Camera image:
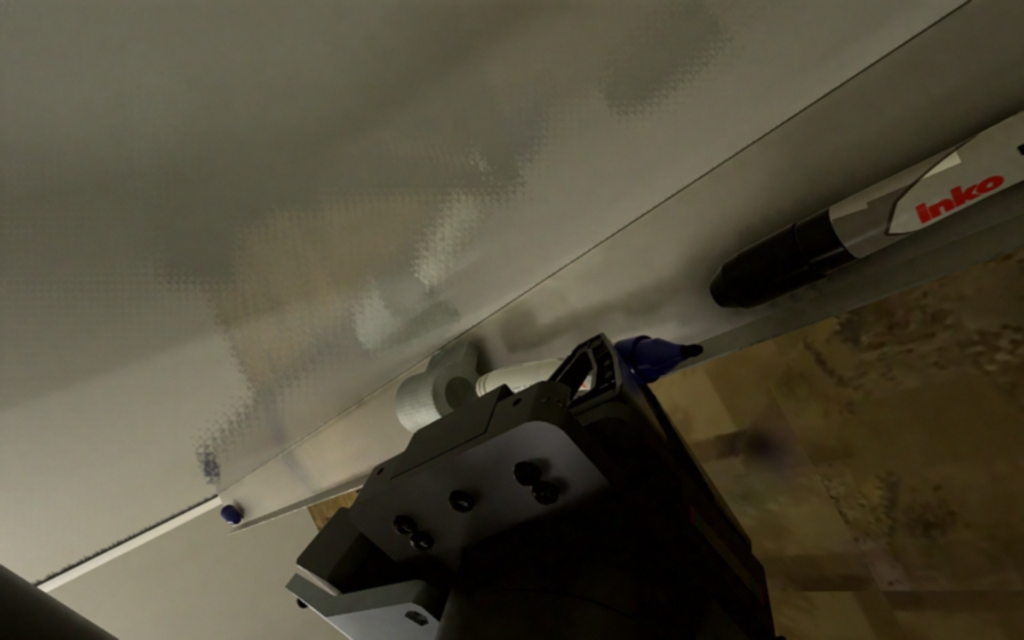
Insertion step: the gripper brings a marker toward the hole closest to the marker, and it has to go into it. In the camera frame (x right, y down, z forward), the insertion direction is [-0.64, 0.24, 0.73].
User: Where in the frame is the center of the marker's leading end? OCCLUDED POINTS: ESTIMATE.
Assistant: [486, 388]
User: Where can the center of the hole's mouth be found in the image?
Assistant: [460, 394]
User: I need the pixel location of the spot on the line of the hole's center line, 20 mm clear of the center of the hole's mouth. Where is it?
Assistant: [483, 388]
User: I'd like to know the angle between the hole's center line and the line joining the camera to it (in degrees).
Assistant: 36°
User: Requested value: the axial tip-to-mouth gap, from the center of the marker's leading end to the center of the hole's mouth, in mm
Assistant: 16 mm
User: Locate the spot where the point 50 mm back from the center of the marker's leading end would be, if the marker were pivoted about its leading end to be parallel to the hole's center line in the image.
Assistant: [554, 370]
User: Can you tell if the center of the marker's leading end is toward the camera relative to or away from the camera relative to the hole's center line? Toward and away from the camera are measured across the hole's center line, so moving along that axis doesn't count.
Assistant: Away
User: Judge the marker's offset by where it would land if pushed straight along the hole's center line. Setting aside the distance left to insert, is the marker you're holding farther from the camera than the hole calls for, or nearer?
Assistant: Farther
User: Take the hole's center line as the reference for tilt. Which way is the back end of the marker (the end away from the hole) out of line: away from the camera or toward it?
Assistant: Toward it
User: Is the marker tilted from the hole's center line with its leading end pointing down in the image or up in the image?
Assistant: Up
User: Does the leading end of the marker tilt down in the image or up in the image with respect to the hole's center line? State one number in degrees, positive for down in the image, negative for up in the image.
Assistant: -2
